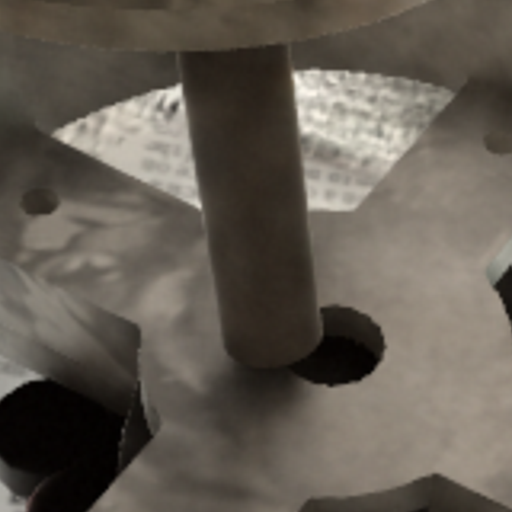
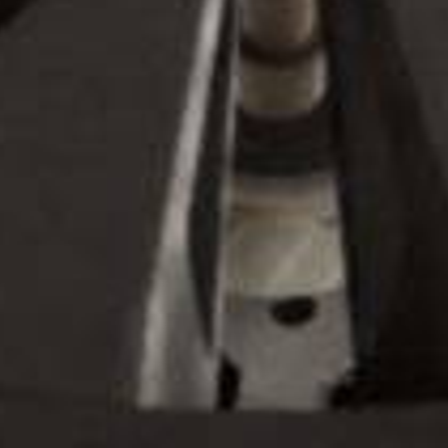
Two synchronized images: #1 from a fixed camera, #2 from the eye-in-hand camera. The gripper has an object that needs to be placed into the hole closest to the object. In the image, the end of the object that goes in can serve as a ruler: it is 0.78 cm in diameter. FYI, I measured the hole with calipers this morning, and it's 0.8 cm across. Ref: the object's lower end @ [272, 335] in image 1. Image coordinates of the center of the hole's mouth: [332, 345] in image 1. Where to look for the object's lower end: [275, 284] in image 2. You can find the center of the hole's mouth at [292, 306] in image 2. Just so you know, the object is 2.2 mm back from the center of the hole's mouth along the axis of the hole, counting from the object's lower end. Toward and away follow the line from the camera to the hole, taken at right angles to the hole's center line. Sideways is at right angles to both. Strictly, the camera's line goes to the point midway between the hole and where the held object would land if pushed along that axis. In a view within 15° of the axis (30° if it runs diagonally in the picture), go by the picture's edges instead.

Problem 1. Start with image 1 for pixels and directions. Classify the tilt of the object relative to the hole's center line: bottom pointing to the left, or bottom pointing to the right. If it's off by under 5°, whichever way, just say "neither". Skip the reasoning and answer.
Right
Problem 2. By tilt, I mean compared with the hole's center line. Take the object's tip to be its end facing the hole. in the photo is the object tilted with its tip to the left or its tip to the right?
right
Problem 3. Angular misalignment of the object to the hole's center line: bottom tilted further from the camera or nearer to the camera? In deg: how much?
12° nearer
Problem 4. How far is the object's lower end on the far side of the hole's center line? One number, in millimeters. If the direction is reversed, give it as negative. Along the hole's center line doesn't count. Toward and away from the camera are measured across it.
-0.8
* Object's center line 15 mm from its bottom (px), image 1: [252, 187]
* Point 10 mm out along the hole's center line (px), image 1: [336, 269]
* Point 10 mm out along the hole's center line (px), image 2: [284, 294]
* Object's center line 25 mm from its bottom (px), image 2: [275, 222]
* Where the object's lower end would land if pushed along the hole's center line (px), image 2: [277, 286]
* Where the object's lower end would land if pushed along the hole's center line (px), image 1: [272, 352]
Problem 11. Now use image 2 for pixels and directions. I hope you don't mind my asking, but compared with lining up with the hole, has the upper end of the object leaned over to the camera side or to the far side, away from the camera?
Far side
